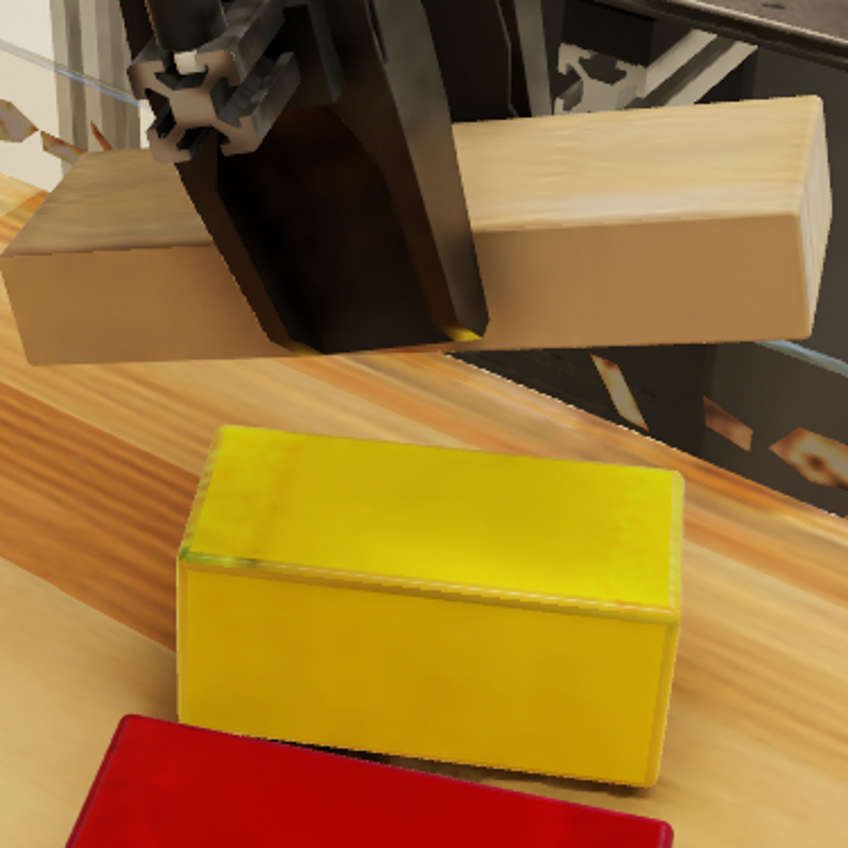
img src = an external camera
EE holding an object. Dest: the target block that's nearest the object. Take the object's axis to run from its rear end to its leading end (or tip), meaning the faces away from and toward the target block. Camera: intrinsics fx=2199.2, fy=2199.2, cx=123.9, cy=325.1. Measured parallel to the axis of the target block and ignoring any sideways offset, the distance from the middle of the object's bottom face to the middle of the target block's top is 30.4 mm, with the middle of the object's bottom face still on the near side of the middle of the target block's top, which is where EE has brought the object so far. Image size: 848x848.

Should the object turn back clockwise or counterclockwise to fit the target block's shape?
counterclockwise
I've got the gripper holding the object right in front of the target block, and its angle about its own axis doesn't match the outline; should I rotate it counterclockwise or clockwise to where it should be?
Rotate it 6° counterclockwise.
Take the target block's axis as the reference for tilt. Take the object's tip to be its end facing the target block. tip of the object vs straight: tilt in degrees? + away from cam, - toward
-7°
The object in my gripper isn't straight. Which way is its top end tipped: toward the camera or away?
Away from the camera.
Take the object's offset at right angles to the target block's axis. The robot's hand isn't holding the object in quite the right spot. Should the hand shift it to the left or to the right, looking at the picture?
It should shift it to the right.
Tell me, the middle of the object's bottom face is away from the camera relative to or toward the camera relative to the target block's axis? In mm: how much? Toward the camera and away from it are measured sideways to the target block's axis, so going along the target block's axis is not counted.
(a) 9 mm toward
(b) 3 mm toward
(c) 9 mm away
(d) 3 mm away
d
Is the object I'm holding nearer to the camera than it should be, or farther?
It's farther than it should be.
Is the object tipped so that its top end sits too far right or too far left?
left
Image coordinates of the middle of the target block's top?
[434, 510]
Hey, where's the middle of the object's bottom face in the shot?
[419, 293]
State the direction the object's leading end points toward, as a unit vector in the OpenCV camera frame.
[0.23, 0.87, 0.44]
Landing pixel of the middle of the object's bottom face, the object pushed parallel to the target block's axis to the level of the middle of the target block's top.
[411, 495]
